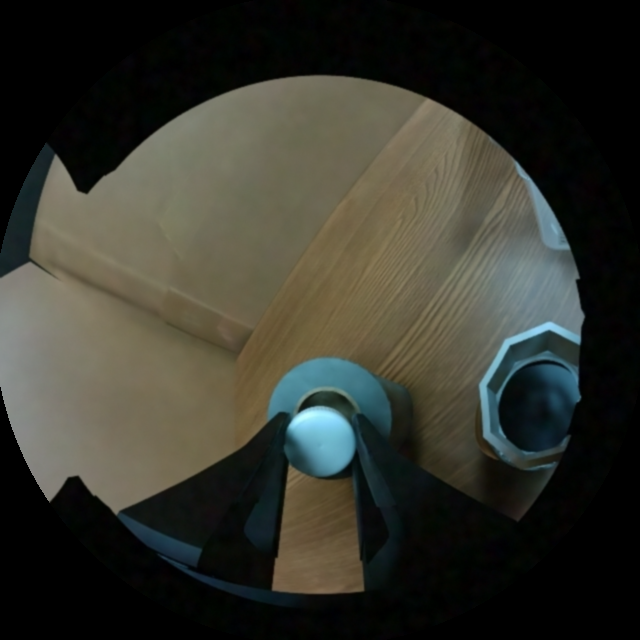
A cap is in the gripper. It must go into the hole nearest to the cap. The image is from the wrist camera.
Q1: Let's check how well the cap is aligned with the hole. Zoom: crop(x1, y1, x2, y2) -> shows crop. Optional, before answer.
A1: crop(250, 350, 410, 510)
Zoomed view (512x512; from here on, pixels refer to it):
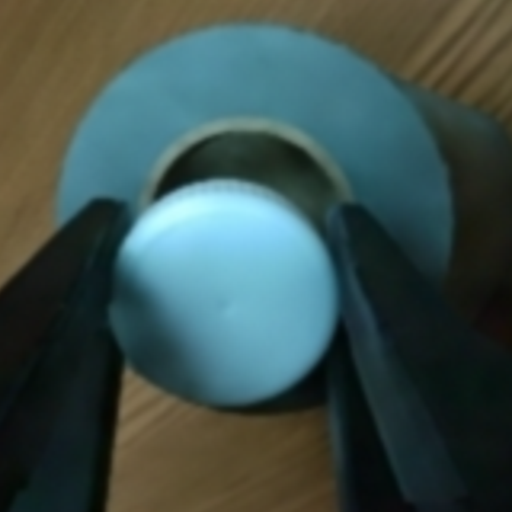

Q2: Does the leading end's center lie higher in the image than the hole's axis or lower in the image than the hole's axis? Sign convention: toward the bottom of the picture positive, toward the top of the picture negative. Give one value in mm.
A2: 7

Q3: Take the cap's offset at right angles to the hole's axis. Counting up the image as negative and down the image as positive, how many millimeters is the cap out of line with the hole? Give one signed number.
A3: +7 mm

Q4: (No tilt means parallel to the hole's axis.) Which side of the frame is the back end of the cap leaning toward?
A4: Right

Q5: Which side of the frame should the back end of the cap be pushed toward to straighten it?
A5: Left

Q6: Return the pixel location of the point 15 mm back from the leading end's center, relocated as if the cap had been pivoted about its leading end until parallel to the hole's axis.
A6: [195, 305]

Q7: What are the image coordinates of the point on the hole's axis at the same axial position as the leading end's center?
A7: [227, 237]

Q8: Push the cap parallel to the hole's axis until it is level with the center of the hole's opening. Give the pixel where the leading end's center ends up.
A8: [240, 266]

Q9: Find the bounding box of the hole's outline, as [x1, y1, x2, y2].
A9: [149, 130, 343, 320]

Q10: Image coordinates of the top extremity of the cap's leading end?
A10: [224, 179]

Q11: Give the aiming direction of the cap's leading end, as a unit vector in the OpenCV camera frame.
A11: [0.00, 0.31, 0.95]

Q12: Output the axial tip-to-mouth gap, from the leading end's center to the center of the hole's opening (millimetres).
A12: 11 mm

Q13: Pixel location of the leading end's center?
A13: [224, 281]

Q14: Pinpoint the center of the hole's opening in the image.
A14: [243, 227]
